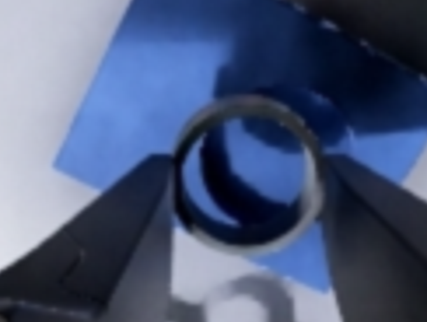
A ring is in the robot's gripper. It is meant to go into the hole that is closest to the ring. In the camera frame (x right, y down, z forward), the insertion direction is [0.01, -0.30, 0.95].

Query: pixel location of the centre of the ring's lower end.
[244, 166]

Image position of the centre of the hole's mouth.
[279, 161]

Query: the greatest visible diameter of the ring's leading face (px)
147

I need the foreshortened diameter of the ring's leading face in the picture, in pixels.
140

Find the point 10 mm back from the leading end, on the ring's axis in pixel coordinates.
[249, 183]

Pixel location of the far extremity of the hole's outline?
[291, 230]

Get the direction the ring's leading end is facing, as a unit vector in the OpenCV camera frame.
[-0.02, -0.20, 0.98]

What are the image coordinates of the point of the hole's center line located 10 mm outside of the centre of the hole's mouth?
[284, 182]

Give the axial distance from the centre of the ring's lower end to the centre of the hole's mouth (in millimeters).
7.8

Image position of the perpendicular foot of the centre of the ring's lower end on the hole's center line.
[283, 177]

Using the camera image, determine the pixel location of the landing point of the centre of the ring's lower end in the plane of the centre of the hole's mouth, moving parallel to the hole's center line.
[242, 151]

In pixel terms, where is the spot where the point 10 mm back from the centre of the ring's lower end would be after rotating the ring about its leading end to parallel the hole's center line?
[247, 189]

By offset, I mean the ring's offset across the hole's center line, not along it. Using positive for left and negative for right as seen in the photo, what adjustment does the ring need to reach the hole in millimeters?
-6.7 mm

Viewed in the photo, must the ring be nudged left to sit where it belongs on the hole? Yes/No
No

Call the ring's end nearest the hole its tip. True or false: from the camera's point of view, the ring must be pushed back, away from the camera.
True

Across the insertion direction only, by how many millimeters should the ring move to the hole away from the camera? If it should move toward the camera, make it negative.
+3.6 mm

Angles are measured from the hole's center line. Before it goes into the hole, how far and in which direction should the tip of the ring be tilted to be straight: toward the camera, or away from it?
6° toward the camera
